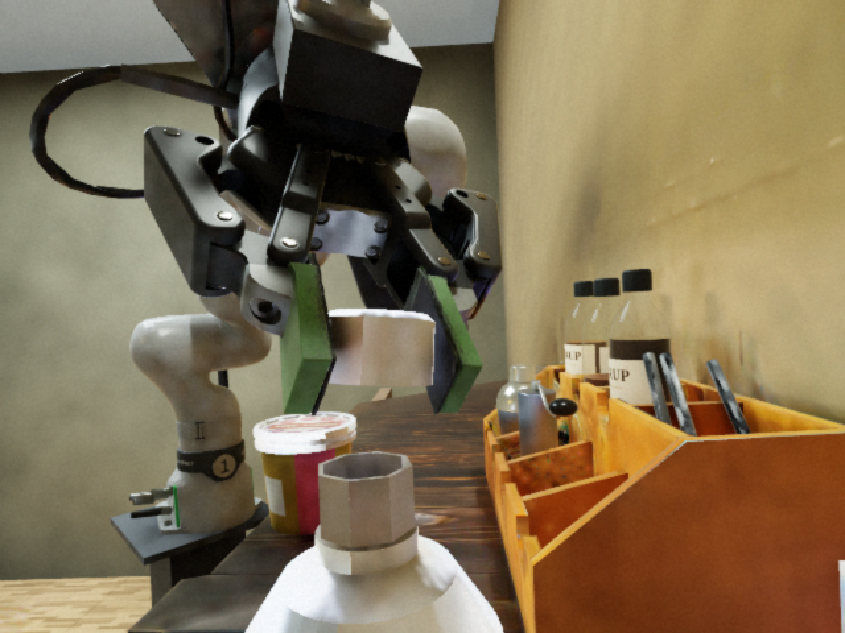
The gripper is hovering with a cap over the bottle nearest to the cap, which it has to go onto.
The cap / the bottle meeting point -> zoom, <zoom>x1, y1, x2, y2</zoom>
<zoom>220, 250, 510, 540</zoom>
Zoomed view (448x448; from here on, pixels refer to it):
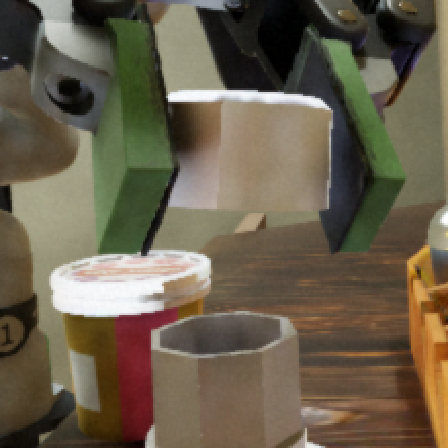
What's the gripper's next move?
Tilt the cap's upper end 5° to the left and 5° toward the viewer, pivoting on its lower end. Move the cap 0.004 m to the left and 0.005 m toward the viewer. Then push it straight on.
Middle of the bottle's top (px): (223, 331)
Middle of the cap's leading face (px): (241, 205)
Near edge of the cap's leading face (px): (244, 210)
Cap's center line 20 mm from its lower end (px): (246, 100)
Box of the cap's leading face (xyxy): [154, 200, 328, 211]
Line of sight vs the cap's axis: 87°
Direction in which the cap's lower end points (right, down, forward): [-0.04, 1.00, -0.08]
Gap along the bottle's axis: 0.022 m
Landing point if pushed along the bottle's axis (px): (247, 321)
